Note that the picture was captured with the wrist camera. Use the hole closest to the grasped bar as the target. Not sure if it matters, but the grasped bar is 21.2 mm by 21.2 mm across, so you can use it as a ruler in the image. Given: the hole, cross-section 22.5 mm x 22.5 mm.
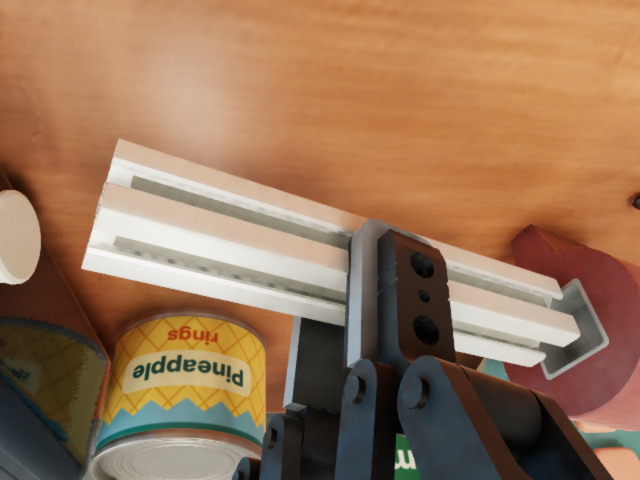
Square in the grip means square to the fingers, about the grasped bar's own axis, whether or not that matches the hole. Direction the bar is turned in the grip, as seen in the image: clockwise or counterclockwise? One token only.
counterclockwise
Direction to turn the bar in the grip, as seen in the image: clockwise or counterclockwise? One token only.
clockwise
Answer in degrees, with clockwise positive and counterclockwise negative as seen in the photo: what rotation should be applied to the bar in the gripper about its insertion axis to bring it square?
+7°
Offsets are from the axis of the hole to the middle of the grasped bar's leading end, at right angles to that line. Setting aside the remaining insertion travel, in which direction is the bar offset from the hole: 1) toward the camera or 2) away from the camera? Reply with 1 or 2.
1
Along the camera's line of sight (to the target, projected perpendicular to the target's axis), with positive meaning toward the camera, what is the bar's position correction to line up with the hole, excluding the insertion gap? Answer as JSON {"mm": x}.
{"mm": -2.1}
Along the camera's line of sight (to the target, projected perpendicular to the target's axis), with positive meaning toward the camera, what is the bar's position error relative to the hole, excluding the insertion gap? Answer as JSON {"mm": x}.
{"mm": 2.1}
